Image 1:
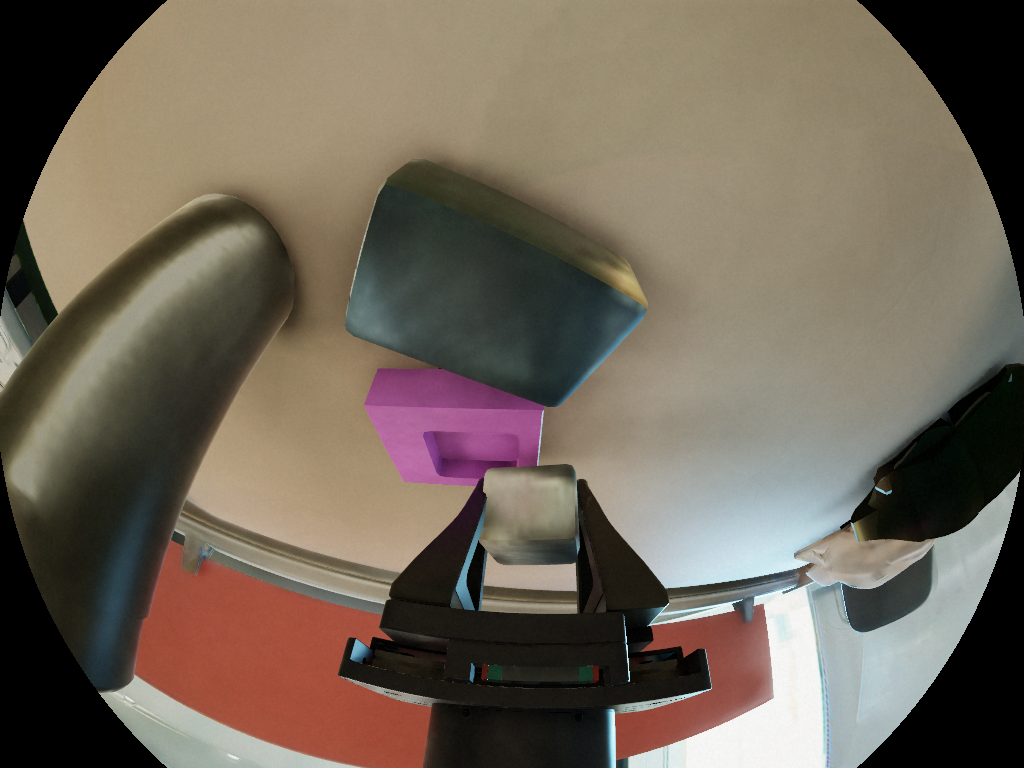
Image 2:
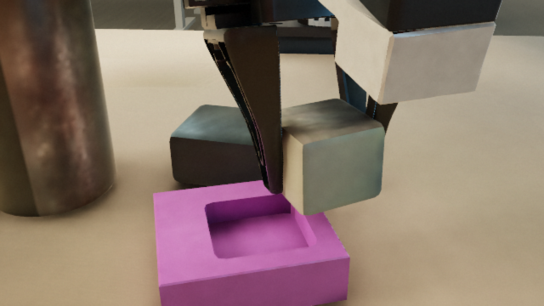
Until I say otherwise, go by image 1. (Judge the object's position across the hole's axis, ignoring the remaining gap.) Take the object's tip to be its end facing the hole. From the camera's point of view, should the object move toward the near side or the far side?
Toward the far side.
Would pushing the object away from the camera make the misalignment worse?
No
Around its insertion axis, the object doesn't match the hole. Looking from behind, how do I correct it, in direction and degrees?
Clockwise by 10.4°
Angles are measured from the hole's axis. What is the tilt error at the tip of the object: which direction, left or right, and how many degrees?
Right, 1.6°
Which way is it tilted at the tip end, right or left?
right
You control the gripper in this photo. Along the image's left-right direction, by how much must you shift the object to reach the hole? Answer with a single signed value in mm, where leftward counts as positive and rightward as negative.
+29.9 mm
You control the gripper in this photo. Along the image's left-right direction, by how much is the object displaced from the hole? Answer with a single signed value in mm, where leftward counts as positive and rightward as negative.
-29.9 mm
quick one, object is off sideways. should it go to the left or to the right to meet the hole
to the left
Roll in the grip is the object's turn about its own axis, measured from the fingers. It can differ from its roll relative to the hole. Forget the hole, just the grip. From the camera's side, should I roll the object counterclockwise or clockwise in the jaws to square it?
clockwise
